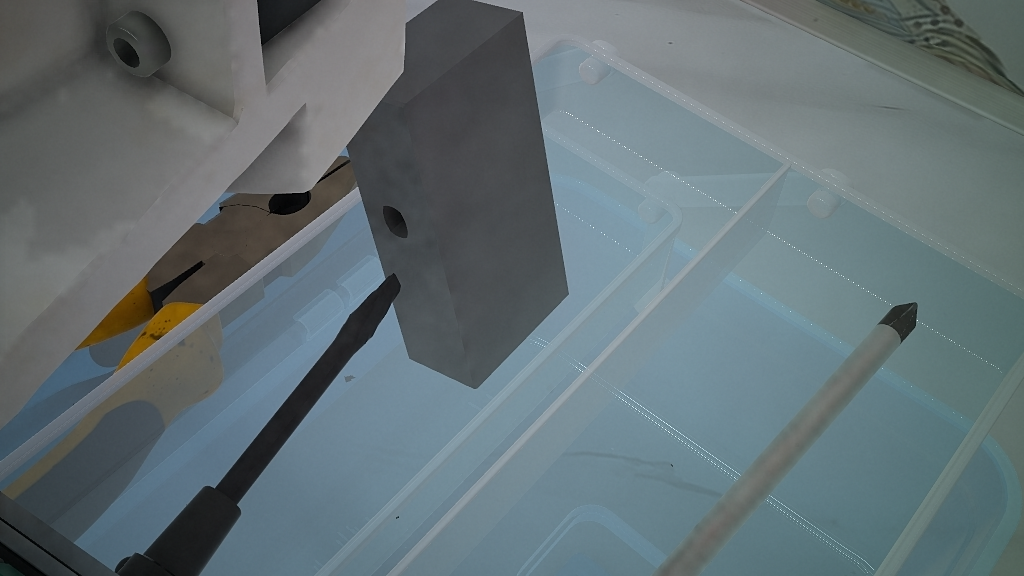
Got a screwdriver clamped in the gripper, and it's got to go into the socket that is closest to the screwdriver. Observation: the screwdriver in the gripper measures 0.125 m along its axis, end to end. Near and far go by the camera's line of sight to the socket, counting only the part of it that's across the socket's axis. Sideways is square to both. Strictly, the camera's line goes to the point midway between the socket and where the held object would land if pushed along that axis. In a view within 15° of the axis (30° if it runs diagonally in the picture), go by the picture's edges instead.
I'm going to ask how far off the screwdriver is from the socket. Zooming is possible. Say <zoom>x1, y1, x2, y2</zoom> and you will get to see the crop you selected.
<zoom>240, 110, 530, 400</zoom>
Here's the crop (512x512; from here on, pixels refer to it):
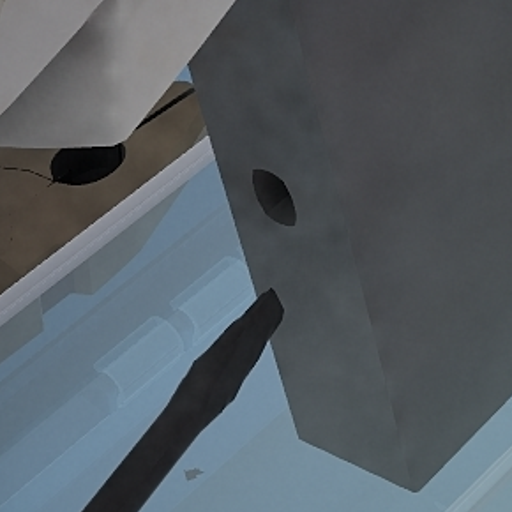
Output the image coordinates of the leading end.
(277, 300)
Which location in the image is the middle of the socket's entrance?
(274, 197)
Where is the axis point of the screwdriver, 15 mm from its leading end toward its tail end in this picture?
(190, 410)
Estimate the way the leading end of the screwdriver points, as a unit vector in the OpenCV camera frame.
[0.53, -0.73, 0.44]
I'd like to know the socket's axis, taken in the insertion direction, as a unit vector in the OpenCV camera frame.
[0.60, -0.59, 0.53]
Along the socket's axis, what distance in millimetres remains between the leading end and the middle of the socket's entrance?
4.7 mm
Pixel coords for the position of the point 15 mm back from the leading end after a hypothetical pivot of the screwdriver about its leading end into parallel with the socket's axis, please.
(176, 390)
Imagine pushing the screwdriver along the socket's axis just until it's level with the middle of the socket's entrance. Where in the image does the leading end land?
(308, 272)
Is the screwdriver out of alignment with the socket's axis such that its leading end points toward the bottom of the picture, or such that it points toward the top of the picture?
Up
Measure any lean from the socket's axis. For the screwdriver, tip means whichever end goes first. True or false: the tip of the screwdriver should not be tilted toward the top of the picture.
True
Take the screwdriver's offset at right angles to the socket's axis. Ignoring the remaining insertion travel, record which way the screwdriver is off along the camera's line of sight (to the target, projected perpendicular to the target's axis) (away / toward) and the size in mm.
Away, 5.0 mm
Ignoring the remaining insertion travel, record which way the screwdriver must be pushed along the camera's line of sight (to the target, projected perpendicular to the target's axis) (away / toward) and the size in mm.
Toward, 5.0 mm
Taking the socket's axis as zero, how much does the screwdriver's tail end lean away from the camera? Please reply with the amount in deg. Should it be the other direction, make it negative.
5
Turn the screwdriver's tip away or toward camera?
away
